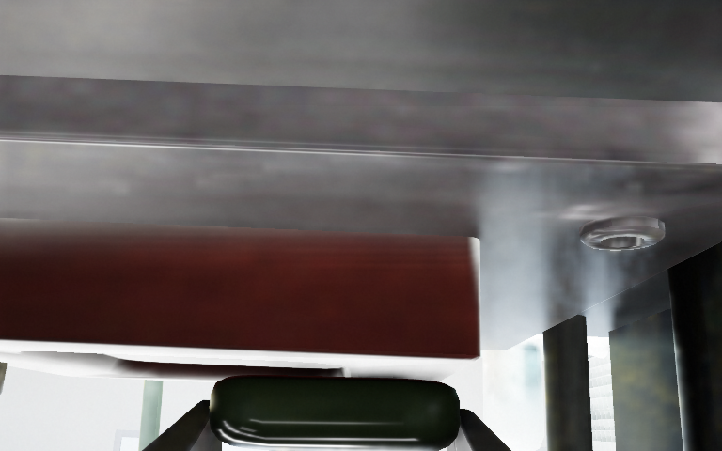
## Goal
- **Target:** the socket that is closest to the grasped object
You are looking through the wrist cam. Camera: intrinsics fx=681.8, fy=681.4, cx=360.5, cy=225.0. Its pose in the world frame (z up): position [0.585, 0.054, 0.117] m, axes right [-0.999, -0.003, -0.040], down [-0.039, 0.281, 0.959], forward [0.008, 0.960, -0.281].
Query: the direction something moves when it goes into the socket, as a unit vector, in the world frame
[0.00, 0.00, -1.00]

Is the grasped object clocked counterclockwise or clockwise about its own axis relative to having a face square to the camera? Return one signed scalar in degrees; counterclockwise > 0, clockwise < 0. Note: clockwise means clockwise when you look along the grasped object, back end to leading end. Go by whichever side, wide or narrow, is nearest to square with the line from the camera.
2

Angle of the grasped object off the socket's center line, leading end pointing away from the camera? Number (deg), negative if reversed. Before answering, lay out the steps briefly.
Leading end at (338, 389)
10 mm back along its center line: (336, 449)
If it were straight, that would be at (335, 449)
The difference has a component of 0.3 px closer to the camera
At about 0.56 px/mm, that's 0.3 / 0.56 = 0.5 mm
Its back end leans asin(0.5 / 10) = 3° that way, so its leading end points farther from the camera
Answer: 3

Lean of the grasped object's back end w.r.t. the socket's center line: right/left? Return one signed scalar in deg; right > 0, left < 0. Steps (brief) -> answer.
Leading end at (338, 389)
10 mm back along its center line: (336, 449)
If it were straight, that would be at (335, 449)
The difference has a component of 0.5 px right
At about 5.8 px/mm, that's 0.5 / 5.8 = 0.1 mm
Its back end leans asin(0.1 / 10) = 1° that way, so its leading end points left
Answer: 1

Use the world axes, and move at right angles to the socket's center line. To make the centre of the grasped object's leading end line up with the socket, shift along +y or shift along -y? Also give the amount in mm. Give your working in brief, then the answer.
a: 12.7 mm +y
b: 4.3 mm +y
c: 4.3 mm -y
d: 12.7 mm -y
Move right ≈ -22.2 mm, along [-0.99, 0.12, 0.00]
Move farther from the camera ≈ -1.7 mm, along [0.12, 0.99, 0.00]
y: -22.2 × 0.12 + -1.7 × 0.99 = -4.3 mm
Answer: c

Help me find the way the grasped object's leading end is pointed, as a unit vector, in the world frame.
[0.01, 0.05, -1.00]

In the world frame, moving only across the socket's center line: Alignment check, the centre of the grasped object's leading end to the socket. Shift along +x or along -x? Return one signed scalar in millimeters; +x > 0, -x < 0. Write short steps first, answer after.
Move right ≈ -22.2 mm, along [-0.99, 0.12, 0.00]
Move farther from the camera ≈ -1.7 mm, along [0.12, 0.99, 0.00]
x: -22.2 × -0.99 + -1.7 × 0.12 = 21.8 mm
Answer: 21.8
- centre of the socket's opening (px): (210, 371)
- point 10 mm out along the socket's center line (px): (204, 432)
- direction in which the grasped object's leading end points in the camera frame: [0.03, -0.95, 0.32]
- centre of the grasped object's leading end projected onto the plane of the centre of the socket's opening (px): (338, 378)
